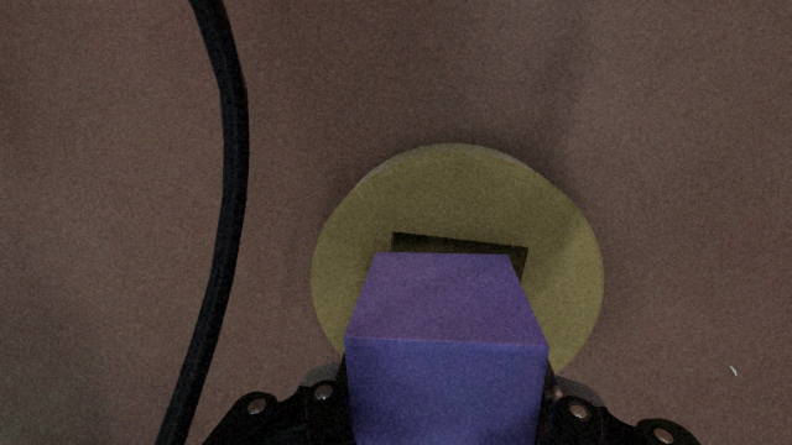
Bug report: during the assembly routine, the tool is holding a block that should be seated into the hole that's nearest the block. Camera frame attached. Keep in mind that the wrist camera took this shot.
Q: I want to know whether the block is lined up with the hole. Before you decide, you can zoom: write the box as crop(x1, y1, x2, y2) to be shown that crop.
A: crop(270, 115, 600, 445)
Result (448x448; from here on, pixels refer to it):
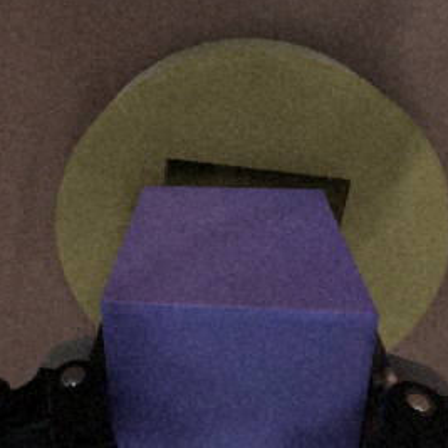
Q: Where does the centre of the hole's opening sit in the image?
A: (244, 249)
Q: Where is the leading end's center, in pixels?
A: (229, 263)
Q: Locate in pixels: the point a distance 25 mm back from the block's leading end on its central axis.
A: (230, 310)
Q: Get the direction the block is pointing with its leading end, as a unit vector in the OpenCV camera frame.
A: [0.11, -0.35, 0.93]
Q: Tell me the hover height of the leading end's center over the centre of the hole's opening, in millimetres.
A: 8.9
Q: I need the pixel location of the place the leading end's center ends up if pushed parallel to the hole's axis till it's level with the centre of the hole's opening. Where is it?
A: (229, 249)
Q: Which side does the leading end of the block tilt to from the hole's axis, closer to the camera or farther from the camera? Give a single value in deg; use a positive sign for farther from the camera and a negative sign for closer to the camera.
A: 0
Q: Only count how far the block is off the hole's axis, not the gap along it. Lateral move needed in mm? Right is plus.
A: 5.6 mm
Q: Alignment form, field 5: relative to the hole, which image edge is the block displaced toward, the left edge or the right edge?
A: Left edge
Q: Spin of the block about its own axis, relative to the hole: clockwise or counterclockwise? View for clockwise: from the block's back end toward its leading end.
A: Counterclockwise
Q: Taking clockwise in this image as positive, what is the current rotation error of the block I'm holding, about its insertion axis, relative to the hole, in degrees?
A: -7°
